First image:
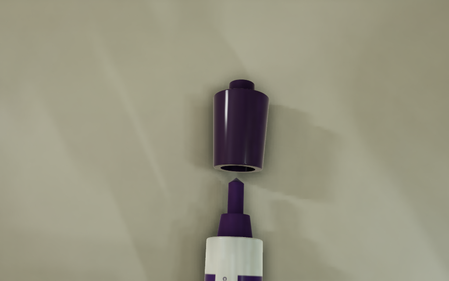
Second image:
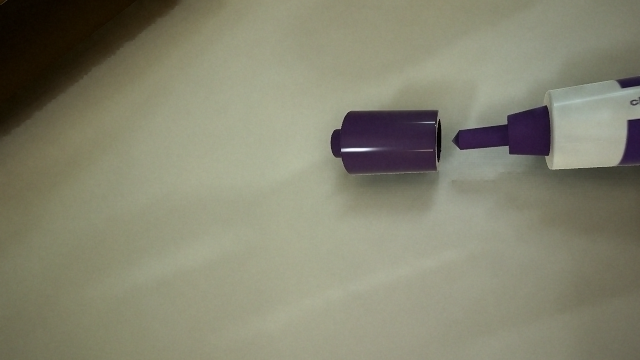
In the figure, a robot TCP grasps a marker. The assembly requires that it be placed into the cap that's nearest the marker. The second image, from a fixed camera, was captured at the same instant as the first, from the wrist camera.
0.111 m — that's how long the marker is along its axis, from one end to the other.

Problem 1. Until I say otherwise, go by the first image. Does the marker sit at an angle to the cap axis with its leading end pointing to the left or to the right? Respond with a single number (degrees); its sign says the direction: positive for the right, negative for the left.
-1

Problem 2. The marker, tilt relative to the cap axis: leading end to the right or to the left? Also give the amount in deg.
Left, 1°

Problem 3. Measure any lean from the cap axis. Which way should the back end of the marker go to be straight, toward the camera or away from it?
Away from the camera, by 7°.

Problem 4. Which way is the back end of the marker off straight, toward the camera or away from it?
Toward the camera, by 7°.

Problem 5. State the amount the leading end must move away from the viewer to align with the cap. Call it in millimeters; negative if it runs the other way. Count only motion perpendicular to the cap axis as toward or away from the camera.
0
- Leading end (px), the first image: (236, 177)
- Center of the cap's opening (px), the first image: (237, 168)
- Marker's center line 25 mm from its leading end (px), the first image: (233, 260)
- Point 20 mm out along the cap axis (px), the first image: (234, 232)
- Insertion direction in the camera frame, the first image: [0.06, -0.97, 0.24]
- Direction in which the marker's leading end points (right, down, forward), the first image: [0.04, -0.93, 0.35]
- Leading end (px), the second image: (451, 141)
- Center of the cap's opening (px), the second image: (439, 140)
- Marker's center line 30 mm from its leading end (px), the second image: (618, 123)
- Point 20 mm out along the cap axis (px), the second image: (534, 138)
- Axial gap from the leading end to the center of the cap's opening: 3 mm
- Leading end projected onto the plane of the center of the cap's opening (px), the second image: (438, 141)
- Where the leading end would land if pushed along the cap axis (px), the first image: (236, 168)
